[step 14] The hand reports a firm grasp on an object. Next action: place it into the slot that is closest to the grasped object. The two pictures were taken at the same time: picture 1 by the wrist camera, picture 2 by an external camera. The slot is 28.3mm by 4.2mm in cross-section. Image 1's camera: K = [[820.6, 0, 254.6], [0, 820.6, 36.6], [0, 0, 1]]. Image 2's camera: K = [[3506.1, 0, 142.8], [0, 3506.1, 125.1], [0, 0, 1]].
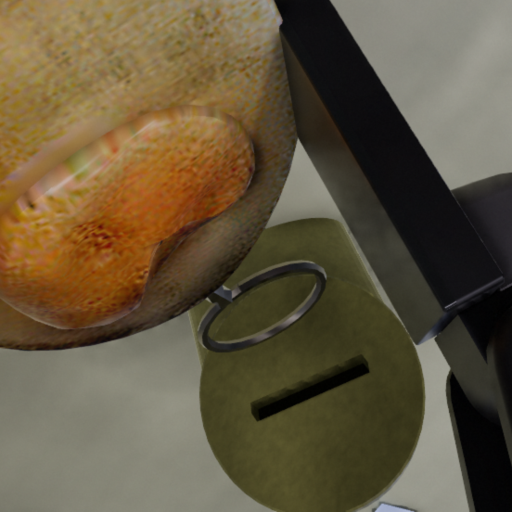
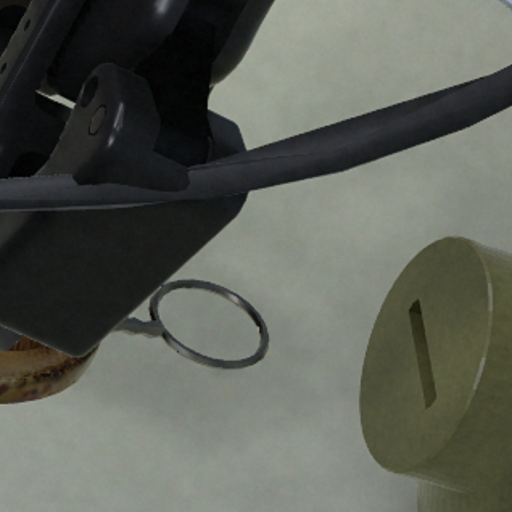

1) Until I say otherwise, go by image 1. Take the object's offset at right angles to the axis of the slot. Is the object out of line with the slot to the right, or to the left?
left

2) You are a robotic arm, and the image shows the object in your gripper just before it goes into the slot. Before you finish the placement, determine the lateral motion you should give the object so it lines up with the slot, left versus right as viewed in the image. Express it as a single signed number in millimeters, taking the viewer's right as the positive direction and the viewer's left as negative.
+3 mm

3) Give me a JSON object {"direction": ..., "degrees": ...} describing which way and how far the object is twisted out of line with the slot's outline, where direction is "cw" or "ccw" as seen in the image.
{"direction": "ccw", "degrees": 6}

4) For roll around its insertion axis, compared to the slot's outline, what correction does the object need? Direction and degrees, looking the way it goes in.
Clockwise 6°

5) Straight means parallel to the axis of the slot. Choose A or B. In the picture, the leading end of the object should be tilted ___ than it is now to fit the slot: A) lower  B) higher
B

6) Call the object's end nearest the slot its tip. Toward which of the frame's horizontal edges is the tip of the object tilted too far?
Toward the bottom edge

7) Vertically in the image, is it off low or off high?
High

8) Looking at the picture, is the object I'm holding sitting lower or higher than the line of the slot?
higher

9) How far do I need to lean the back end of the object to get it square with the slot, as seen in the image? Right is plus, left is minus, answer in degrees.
4°
